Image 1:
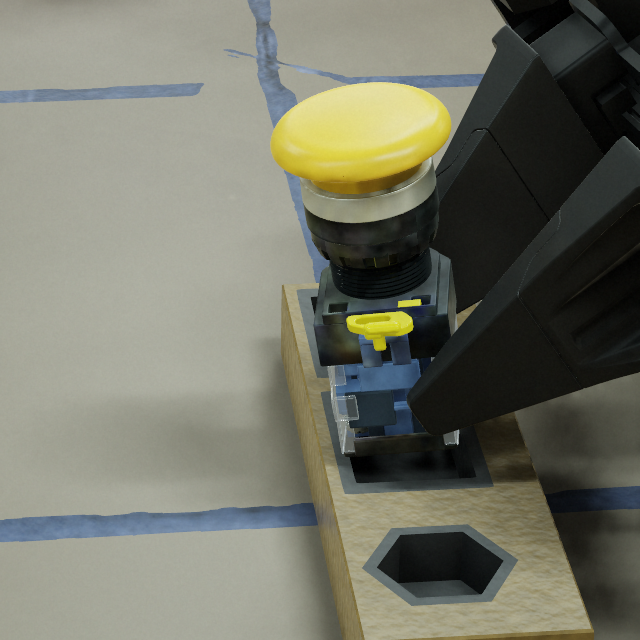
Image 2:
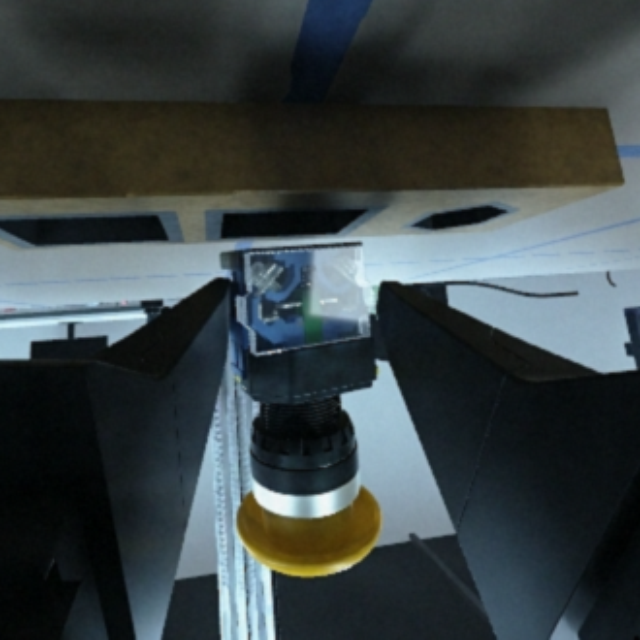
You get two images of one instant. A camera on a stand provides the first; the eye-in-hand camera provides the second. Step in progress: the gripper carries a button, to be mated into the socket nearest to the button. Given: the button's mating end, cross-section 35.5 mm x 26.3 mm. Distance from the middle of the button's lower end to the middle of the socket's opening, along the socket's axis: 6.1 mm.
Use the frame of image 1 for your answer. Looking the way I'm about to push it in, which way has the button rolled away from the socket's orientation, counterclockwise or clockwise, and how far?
Clockwise, 11°.
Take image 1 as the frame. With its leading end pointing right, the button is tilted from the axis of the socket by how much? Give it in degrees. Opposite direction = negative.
9
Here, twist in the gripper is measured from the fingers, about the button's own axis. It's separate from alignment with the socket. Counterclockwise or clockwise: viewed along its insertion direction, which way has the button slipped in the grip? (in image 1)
It has slipped clockwise in the grip.
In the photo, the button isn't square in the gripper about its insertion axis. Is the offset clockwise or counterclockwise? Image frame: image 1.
Clockwise
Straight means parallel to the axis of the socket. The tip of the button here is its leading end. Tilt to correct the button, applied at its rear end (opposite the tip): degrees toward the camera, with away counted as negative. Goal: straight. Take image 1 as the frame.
-3°
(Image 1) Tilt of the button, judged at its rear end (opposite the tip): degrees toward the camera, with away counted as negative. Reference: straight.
3°
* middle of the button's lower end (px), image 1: (403, 413)
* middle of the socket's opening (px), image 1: (404, 437)
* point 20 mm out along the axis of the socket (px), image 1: (407, 361)
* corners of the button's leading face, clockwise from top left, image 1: (351, 378), (463, 369), (459, 451), (341, 460)
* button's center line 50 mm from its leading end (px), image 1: (374, 223)
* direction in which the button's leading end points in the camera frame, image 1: [0.15, 0.84, 0.51]
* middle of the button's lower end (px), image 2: (287, 247)
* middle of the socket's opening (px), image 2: (288, 225)
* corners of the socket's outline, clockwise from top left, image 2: (223, 213), (369, 209), (336, 233), (220, 238)
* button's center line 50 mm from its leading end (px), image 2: (300, 431)
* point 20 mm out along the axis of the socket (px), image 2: (294, 298)
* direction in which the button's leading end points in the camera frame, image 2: [-0.07, -1.00, 0.01]
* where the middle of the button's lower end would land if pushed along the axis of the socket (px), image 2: (285, 225)
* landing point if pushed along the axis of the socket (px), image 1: (402, 436)
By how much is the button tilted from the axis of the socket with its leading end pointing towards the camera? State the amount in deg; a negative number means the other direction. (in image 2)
10
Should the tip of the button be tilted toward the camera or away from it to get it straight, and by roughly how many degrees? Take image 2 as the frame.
Away from the camera, 10°
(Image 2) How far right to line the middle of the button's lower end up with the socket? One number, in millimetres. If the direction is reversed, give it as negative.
1
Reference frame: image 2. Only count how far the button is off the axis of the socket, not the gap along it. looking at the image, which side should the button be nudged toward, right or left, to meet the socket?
right
